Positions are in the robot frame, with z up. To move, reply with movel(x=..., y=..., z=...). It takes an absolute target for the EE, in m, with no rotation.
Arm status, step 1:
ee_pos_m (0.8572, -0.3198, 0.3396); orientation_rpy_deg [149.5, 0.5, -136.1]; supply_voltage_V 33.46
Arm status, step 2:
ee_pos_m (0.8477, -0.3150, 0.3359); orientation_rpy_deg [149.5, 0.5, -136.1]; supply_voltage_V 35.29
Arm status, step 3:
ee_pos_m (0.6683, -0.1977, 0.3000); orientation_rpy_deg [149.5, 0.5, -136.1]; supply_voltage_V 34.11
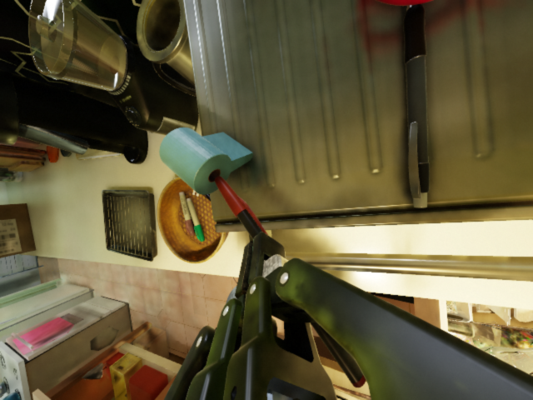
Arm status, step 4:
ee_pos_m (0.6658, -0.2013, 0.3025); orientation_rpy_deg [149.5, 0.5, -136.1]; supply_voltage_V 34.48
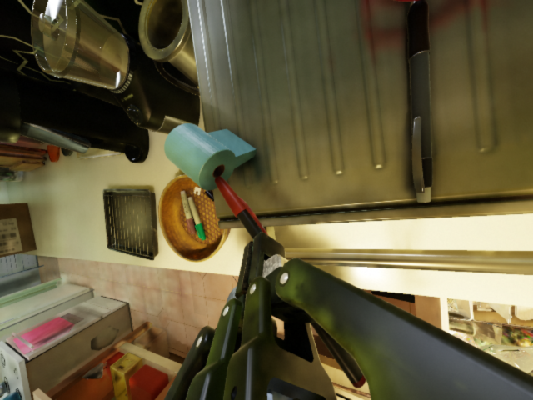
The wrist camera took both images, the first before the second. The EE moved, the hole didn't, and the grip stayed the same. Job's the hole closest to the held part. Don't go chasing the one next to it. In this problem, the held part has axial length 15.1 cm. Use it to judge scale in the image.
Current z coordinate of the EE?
0.3025
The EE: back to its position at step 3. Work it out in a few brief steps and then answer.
Now at (0.6658, -0.2013, 0.3025)
Move by (0.0025, 0.0036, -0.0025)
x: 0.6658 + 0.0025 = 0.6683
y: -0.2013 + 0.0036 = -0.1977
z: 0.3025 - 0.0025 = 0.3000
Final answer: movel(x=0.6683, y=-0.1977, z=0.3000)
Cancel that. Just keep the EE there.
movel(x=0.6658, y=-0.2013, z=0.3025)
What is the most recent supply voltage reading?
34.48 V
